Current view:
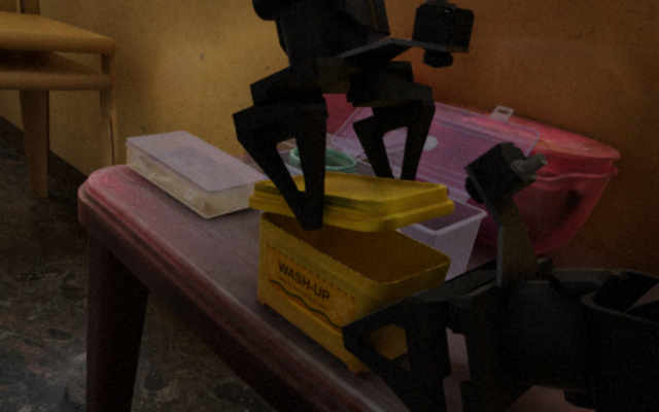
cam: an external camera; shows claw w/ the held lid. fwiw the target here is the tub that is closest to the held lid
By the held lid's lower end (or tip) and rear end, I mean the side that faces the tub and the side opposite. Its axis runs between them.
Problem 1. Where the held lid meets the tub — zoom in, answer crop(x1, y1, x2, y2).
crop(170, 20, 560, 410)
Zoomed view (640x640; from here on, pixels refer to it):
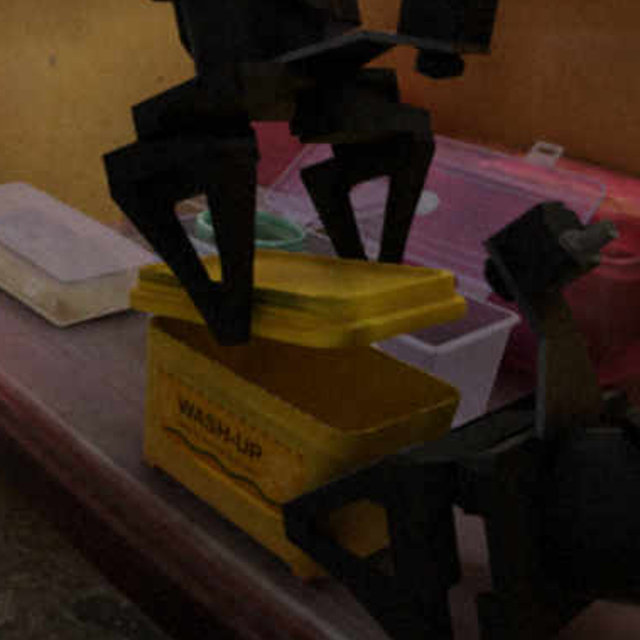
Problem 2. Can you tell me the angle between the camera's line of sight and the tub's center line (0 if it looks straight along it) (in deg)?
68 degrees
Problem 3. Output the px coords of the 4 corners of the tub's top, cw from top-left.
[134, 317], [266, 295], [475, 394], [347, 440]
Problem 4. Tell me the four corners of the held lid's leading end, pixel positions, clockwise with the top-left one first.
[113, 306], [257, 280], [482, 313], [338, 354]
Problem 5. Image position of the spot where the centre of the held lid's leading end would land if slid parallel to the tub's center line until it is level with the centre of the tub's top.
[282, 349]
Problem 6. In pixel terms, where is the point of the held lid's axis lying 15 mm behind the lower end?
[289, 275]
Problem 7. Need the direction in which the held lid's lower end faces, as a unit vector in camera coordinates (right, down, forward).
[0.02, 0.98, 0.19]
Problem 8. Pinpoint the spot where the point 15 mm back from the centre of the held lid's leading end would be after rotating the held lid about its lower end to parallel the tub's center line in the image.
[295, 277]
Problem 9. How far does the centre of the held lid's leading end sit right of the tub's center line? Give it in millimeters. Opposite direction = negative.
-8
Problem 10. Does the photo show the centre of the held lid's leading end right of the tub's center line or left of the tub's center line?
Left
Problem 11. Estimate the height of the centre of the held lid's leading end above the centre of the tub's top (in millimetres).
18 mm
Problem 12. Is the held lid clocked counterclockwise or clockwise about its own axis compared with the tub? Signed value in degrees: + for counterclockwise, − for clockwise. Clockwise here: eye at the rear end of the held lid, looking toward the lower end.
-1
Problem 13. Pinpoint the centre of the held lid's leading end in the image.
[289, 309]
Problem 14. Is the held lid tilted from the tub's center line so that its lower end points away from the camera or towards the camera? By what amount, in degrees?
Towards, 7 degrees
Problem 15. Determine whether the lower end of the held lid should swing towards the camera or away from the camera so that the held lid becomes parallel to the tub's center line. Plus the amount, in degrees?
Away, 7 degrees
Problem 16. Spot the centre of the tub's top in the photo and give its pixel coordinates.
[299, 355]
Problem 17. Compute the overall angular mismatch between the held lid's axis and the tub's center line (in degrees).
13 degrees
